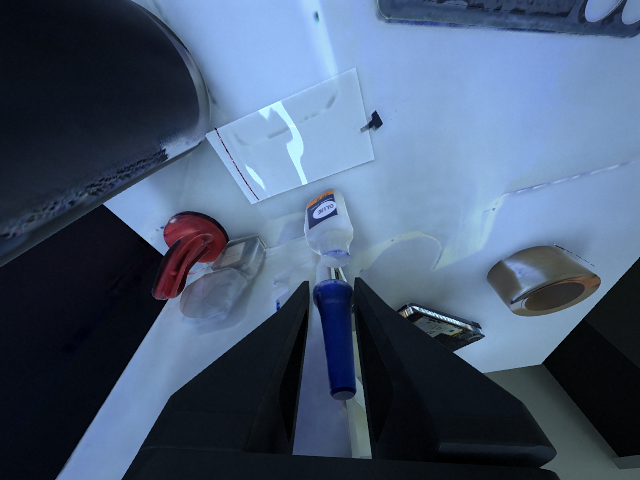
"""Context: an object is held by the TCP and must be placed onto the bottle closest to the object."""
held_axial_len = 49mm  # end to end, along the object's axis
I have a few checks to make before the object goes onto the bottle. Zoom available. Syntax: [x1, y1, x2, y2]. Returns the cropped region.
[230, 220, 460, 450]
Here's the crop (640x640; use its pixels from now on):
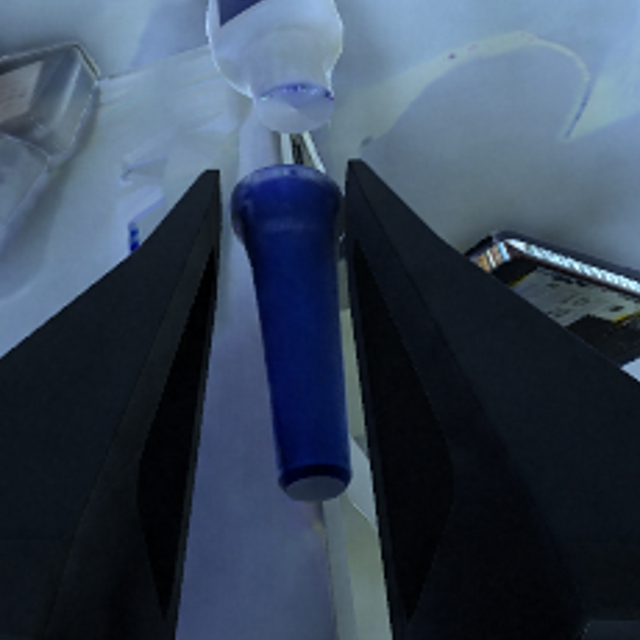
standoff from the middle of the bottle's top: 21.5 mm
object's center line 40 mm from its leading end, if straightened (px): [311, 429]
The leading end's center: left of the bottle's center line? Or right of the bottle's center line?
left
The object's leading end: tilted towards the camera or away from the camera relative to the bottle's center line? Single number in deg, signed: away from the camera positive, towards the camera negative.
+6
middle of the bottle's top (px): [295, 108]
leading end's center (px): [286, 201]
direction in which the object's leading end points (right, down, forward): [-0.03, -0.55, 0.84]
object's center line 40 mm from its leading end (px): [310, 417]
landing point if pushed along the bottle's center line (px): [277, 123]
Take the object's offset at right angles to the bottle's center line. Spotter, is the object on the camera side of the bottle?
No
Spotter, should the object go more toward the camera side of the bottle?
Yes
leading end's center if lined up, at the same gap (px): [306, 185]
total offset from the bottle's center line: 6.1 mm
